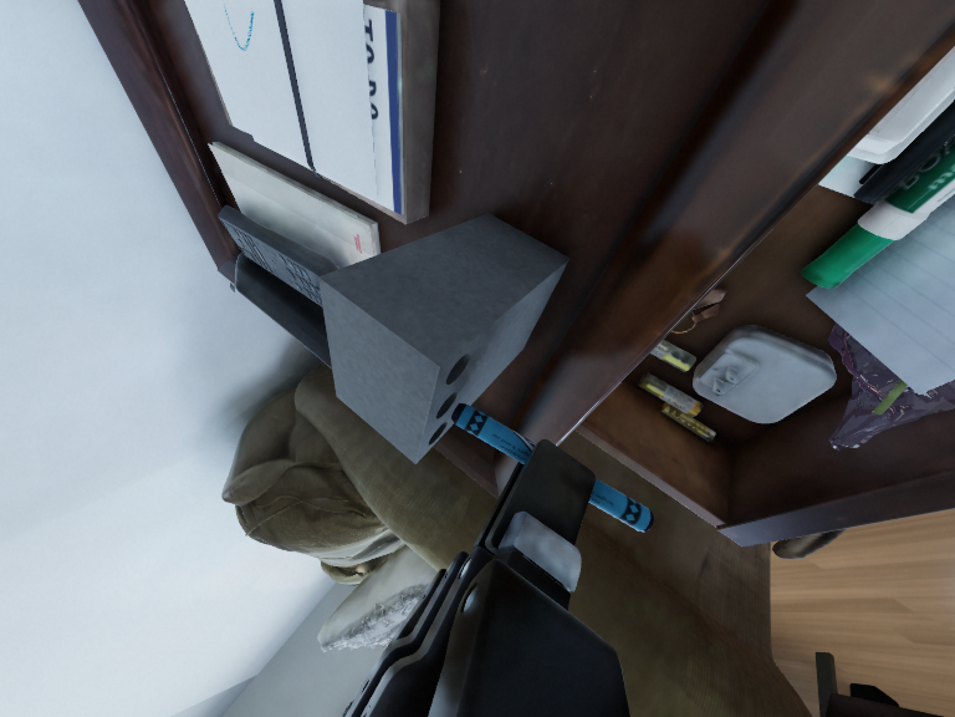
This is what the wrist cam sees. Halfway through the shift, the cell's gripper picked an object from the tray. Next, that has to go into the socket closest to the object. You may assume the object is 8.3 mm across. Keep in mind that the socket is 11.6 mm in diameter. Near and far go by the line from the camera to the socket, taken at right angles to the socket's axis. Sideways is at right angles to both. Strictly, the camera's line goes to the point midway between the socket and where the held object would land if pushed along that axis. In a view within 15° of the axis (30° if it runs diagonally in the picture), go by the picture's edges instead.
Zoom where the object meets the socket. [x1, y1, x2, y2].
[400, 350, 530, 480]
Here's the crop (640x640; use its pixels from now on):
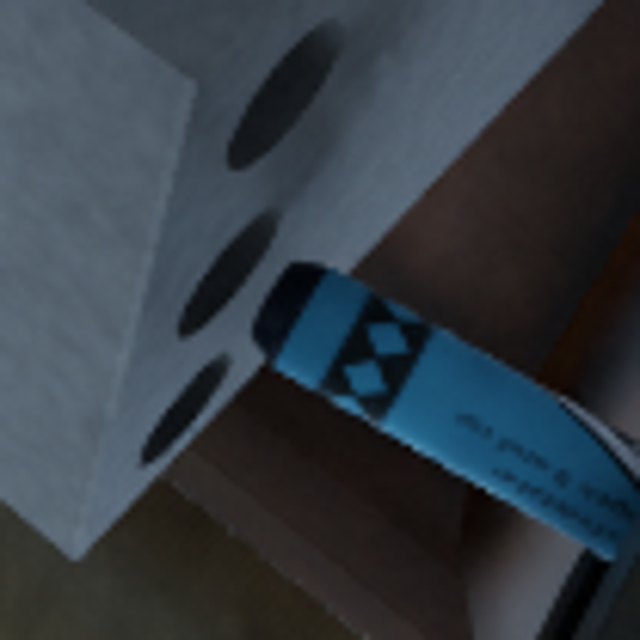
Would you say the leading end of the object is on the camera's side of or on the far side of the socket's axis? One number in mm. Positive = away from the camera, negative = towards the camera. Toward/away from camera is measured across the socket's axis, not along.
2.3
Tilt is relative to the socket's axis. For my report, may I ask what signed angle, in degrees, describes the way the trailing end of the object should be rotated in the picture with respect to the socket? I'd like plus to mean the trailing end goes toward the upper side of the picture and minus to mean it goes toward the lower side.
-7°
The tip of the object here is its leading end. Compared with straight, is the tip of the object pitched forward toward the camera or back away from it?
The tip is pitched forward toward the camera.
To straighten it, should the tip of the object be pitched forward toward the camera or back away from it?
The tip should be pitched back away from the camera.
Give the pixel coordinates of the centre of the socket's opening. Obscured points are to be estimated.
(230, 272)
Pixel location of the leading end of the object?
(265, 295)
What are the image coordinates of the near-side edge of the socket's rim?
(214, 261)
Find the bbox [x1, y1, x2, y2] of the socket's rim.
[176, 206, 281, 338]
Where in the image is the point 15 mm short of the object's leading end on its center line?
(446, 398)
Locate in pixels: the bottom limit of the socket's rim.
(179, 338)
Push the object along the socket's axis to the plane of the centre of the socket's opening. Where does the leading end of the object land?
(238, 274)
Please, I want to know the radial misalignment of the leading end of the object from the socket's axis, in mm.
2.3
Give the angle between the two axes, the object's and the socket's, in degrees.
12
